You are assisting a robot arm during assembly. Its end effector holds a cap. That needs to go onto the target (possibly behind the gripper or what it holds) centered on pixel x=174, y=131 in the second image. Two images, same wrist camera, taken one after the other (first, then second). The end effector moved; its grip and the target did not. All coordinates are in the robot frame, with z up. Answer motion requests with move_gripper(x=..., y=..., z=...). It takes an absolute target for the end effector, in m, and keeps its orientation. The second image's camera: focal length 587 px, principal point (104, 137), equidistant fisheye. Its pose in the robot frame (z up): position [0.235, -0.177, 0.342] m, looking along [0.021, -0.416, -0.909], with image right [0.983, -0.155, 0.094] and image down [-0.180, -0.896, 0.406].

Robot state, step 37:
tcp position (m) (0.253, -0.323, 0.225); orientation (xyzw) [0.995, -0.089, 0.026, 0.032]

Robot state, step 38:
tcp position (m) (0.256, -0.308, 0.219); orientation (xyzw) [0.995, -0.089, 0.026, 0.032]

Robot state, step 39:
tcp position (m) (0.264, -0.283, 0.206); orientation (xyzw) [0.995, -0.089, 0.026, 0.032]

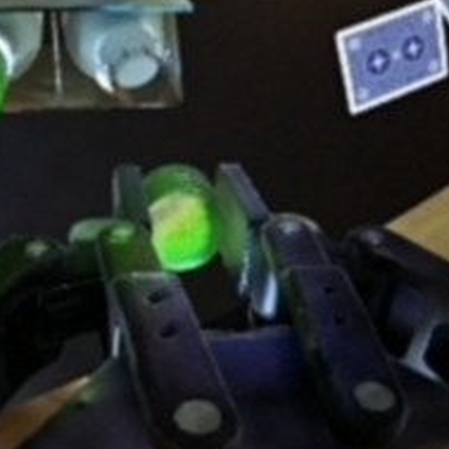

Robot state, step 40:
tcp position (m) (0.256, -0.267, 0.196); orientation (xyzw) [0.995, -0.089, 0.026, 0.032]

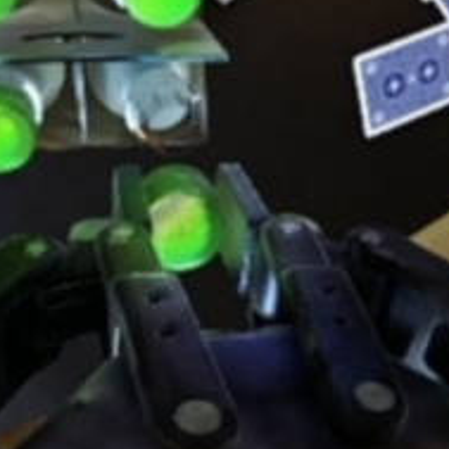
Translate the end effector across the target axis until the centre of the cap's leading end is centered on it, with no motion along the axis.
move_gripper(x=0.264, y=-0.258, z=0.196)
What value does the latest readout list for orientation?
[0.995, -0.089, 0.026, 0.032]
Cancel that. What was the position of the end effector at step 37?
(0.253, -0.323, 0.225)
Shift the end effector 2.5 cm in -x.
move_gripper(x=0.231, y=-0.267, z=0.196)
